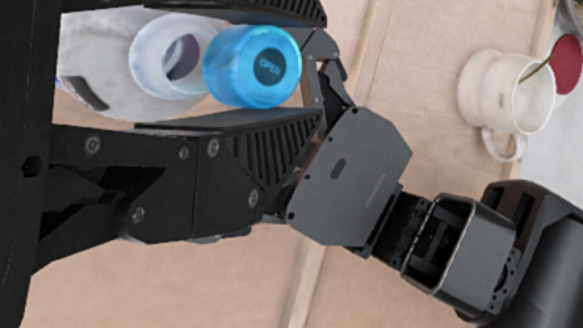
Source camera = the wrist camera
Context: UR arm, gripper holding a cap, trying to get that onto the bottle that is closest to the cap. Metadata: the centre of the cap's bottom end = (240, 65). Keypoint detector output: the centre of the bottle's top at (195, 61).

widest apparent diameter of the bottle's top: 73 px
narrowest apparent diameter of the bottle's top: 65 px
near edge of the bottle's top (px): (160, 51)
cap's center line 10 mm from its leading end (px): (257, 66)
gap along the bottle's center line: 7.6 mm
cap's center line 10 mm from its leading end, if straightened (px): (253, 69)
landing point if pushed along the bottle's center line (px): (231, 63)
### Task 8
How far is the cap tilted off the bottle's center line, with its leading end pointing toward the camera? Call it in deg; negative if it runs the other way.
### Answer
7
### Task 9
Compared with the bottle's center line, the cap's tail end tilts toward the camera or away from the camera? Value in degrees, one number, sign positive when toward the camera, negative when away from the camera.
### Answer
-7
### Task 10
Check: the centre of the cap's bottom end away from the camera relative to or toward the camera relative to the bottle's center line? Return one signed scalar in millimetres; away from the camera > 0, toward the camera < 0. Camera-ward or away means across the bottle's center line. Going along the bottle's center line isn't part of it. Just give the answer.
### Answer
12.7
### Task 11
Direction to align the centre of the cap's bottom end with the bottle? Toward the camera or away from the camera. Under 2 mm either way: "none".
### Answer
toward
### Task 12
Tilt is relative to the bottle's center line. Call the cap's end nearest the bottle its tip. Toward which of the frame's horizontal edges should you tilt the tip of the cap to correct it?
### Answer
Toward the top edge
